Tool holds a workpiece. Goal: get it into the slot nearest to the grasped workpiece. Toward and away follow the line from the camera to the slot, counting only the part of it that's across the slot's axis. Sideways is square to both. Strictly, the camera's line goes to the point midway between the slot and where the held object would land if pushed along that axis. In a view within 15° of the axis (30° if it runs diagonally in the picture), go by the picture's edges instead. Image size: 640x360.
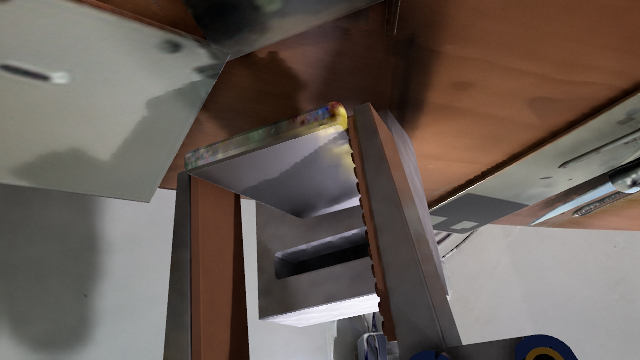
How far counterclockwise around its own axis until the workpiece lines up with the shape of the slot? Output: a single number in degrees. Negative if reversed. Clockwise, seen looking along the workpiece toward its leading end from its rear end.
0
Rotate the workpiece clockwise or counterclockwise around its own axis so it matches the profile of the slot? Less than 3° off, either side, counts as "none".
none
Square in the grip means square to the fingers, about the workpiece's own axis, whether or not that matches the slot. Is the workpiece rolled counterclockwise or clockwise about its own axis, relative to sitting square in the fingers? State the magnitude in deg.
0°
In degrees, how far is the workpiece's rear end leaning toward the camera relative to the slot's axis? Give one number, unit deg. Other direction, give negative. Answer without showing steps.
9
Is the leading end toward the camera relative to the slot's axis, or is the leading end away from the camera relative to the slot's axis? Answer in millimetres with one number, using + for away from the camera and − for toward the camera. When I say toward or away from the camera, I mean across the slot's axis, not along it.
-0.8
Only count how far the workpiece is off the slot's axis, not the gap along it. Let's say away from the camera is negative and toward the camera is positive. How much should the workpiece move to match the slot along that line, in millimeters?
-0.8 mm
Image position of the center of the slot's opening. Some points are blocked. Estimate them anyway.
x=320, y=254
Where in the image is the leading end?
x=344, y=202
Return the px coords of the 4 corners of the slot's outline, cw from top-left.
x=273, y=253, x=370, y=224, x=375, y=254, x=274, y=281
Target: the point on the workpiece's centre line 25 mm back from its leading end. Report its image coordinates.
x=318, y=183
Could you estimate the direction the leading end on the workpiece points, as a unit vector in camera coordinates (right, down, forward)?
[0.39, 0.30, 0.87]
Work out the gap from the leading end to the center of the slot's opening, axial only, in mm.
5.2
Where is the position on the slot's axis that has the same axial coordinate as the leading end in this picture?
x=314, y=251
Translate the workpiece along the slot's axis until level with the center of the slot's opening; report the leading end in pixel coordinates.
x=349, y=206
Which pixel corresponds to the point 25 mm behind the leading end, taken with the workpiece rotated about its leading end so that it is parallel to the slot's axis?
x=311, y=178
